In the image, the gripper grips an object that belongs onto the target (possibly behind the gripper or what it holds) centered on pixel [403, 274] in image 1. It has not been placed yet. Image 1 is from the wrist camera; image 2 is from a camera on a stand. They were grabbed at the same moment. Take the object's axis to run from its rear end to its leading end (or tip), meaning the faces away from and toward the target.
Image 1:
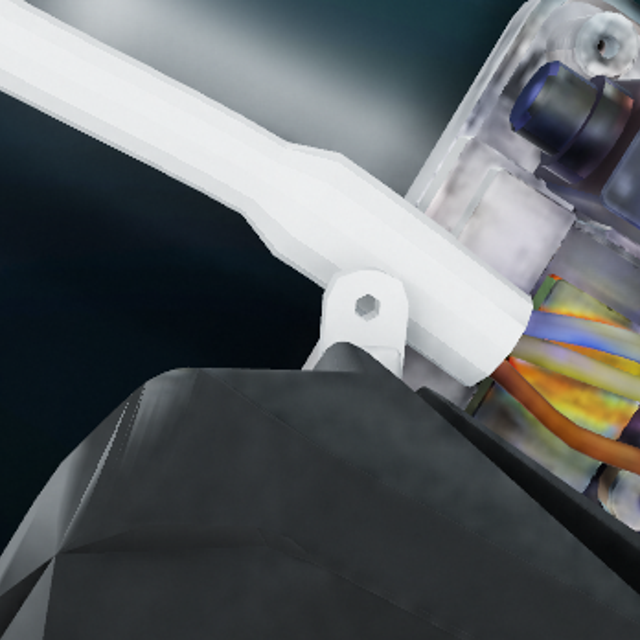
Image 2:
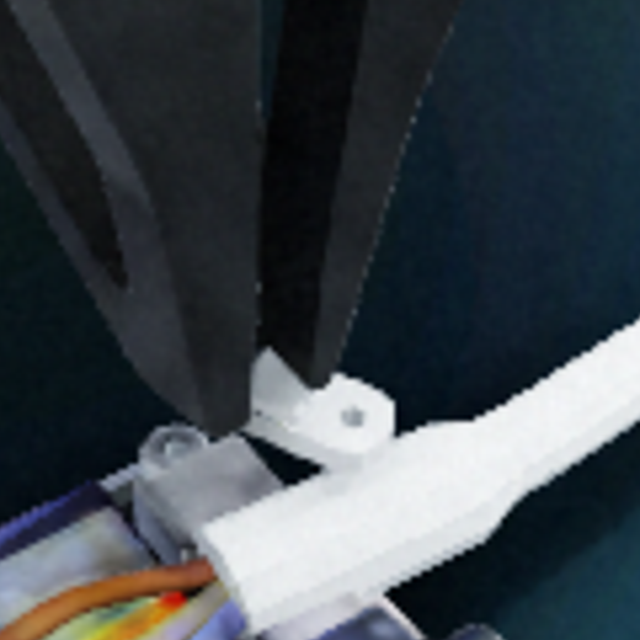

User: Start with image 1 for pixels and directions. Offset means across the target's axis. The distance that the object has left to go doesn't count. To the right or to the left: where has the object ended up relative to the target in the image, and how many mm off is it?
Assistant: To the left, 5 mm
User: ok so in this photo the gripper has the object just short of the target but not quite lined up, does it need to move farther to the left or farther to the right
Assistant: farther to the right
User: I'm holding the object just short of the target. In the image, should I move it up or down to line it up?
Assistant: up
